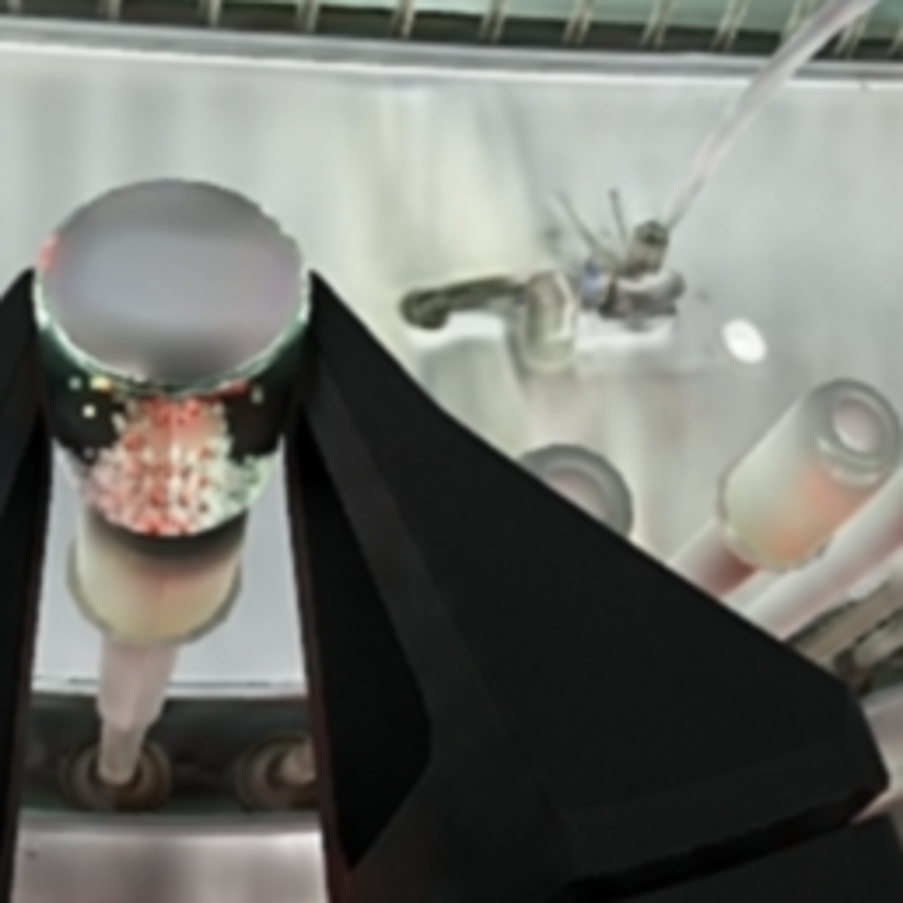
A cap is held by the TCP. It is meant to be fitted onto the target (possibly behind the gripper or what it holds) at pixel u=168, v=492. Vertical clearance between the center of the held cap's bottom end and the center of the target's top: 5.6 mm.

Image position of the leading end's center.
(167, 436)
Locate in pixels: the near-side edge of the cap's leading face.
(149, 534)
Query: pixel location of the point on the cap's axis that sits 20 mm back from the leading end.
(170, 345)
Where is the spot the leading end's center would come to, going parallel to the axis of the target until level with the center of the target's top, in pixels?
(164, 457)
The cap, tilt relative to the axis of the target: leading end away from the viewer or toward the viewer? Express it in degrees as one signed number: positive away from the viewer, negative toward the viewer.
1
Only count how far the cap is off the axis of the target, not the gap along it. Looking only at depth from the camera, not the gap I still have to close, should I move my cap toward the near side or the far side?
Toward the near side.
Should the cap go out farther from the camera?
No
